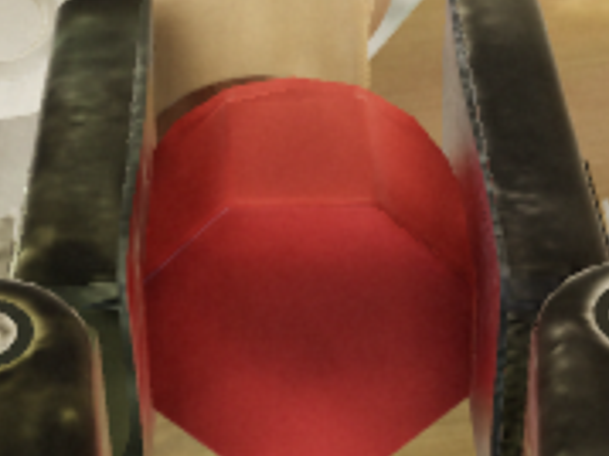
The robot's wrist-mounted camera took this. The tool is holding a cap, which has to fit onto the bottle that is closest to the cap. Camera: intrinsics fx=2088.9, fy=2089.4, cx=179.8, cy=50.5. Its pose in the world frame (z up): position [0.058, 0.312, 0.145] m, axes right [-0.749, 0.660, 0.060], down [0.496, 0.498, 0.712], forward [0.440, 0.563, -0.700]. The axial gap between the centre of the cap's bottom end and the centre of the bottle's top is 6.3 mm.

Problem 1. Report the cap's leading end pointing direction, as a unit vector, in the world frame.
[0.11, 0.24, -0.96]

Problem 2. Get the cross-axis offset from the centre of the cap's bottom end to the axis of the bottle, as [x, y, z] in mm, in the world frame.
[2.3, -1.3, 0.0]

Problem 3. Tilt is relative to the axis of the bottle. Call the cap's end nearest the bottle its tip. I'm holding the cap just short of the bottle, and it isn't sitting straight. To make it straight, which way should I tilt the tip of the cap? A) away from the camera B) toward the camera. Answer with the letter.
B

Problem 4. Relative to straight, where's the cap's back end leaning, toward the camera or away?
It's leaning toward the camera.
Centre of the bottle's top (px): (253, 157)
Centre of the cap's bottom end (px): (296, 215)
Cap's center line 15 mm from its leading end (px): (303, 345)
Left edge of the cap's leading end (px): (133, 230)
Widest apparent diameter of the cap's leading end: 326 px
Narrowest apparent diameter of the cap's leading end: 267 px
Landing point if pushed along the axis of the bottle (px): (288, 151)
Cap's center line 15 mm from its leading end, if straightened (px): (318, 384)
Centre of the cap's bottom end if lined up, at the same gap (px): (261, 221)
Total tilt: 15°
